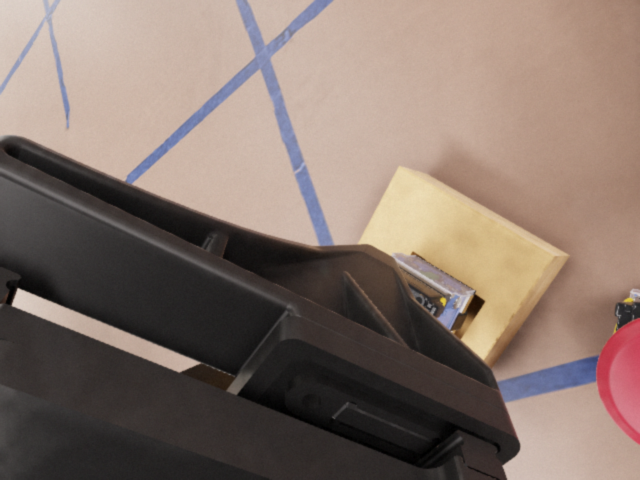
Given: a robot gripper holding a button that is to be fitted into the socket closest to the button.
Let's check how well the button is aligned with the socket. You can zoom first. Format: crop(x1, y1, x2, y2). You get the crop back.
crop(340, 200, 530, 390)
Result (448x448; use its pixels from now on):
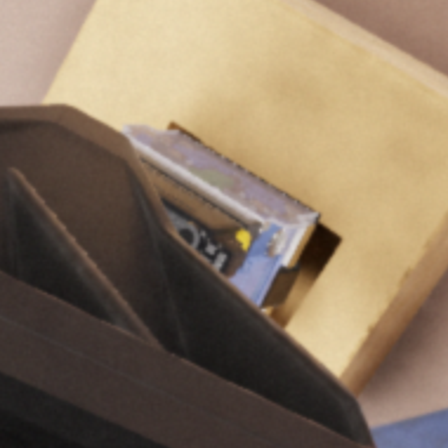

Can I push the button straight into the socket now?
Not yet. Tilt the button's back end 4° to the near side, pivoting on its leading end. Twist it 5° clockwise, as seen from its back end. Move the button 0.0015 m toward the bottom of the picture and 0.0024 m to the far side. Then slide it straight in.
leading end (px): (216, 236)
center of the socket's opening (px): (211, 245)
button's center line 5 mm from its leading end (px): (203, 238)
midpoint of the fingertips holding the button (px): (9, 221)
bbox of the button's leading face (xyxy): [118, 126, 328, 352]
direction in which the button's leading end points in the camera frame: [0.66, 0.02, 0.75]
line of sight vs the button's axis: 29°
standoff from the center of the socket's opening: 0.0020 m
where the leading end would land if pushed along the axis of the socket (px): (220, 235)
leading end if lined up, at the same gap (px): (206, 246)
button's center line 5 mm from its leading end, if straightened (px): (205, 238)
